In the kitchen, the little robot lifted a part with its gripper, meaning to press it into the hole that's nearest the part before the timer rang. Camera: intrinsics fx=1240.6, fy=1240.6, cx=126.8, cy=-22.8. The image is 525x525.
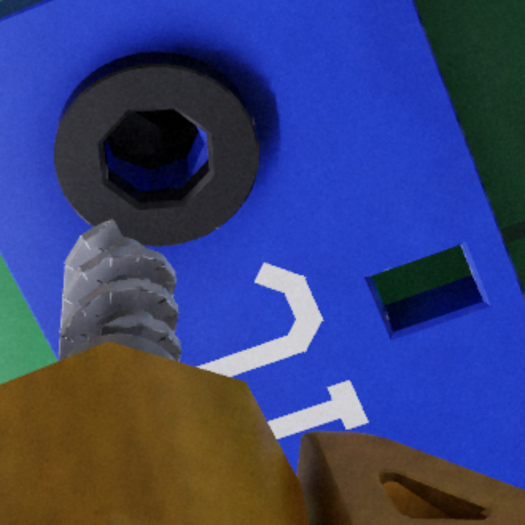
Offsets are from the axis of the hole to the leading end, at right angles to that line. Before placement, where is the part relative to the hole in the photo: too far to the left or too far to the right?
It's too far to the left.
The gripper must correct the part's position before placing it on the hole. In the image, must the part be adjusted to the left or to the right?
To the right
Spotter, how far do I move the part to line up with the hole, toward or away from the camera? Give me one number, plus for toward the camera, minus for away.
-5.0 mm
